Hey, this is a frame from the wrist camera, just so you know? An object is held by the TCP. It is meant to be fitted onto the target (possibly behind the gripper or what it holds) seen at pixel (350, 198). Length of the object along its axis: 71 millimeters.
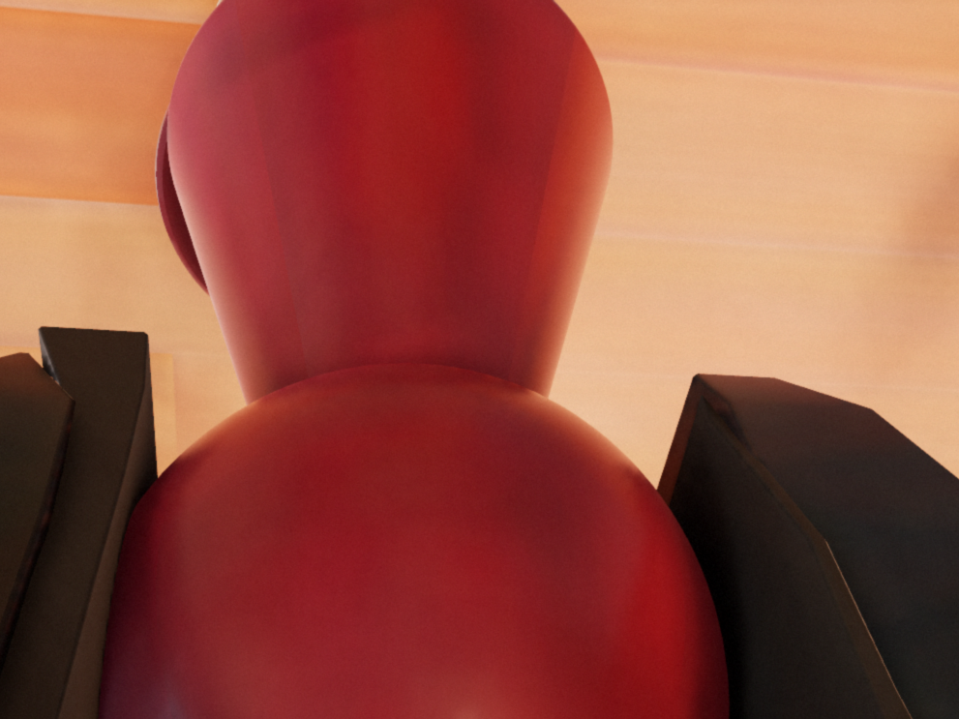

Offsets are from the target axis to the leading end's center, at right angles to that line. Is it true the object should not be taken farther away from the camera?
No
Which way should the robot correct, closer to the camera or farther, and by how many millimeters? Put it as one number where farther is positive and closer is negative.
+11.3 mm
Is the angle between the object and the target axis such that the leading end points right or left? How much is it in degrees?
right, 1 degree
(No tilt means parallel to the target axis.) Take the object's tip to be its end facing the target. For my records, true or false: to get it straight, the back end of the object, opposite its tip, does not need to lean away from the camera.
True
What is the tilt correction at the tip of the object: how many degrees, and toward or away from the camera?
6° away from the camera
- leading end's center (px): [394, 153]
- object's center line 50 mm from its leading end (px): [405, 608]
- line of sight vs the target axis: 24 degrees
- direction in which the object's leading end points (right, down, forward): [-0.07, -0.64, 0.77]
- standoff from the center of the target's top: 15.6 mm
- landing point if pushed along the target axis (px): [389, 95]
